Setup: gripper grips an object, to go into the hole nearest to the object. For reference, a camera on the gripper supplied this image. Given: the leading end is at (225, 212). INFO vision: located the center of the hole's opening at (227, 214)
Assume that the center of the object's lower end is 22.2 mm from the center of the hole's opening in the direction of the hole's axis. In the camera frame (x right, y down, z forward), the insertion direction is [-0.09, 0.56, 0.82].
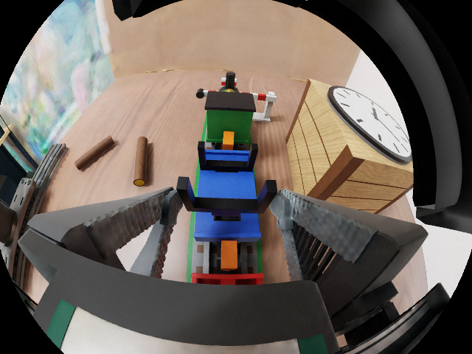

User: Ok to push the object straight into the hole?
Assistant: No. Tilt the object's rear end 3 deg away from the viewer, pivoting on its leading end. Shift the object 2 mm to the right and 7 mm away from the viewer. Then slide it straight in.
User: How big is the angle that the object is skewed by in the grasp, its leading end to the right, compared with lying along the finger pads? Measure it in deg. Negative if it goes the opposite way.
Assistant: 0
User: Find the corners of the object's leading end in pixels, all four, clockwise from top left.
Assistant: (212, 207), (238, 207), (238, 217), (212, 216)
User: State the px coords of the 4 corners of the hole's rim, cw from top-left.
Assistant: (215, 209), (239, 209), (239, 219), (214, 219)
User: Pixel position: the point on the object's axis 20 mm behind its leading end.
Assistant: (226, 201)
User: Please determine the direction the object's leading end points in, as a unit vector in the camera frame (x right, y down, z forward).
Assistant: [-0.08, 0.52, 0.85]
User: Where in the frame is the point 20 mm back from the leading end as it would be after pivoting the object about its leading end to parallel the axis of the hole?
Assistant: (226, 200)
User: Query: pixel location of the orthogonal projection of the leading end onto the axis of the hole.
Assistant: (228, 204)
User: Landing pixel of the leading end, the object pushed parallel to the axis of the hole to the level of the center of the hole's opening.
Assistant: (224, 221)
